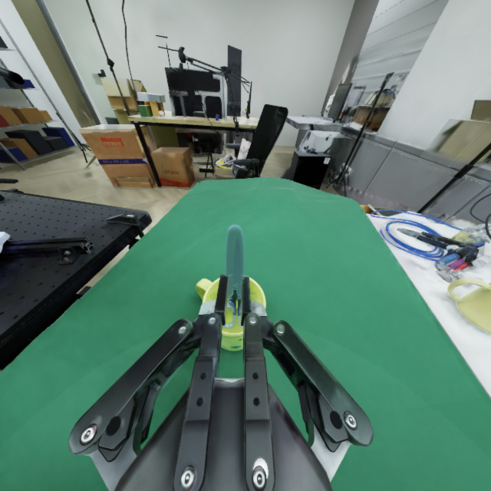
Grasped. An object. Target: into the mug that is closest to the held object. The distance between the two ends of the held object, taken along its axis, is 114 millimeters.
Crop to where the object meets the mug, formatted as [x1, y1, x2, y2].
[160, 250, 280, 370]
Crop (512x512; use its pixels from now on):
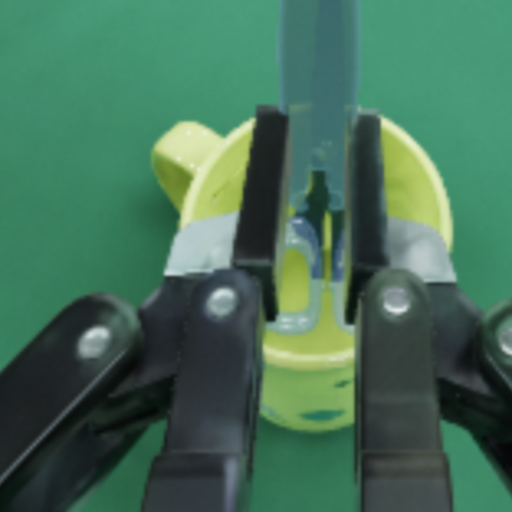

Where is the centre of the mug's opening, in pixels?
(317, 214)

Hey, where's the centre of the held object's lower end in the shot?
(318, 201)

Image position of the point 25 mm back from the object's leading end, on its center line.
(318, 162)

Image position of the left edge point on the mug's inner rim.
(188, 219)

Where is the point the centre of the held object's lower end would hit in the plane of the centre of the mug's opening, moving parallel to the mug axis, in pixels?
(318, 239)

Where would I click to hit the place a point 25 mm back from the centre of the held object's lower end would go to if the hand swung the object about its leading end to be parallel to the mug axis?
(317, 155)

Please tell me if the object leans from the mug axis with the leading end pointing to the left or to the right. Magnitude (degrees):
0°

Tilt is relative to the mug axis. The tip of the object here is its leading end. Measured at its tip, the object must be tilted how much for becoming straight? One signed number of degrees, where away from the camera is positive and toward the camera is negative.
-4°

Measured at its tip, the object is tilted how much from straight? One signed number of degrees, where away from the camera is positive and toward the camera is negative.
+4°

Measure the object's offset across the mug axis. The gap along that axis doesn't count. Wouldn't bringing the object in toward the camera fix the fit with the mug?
No
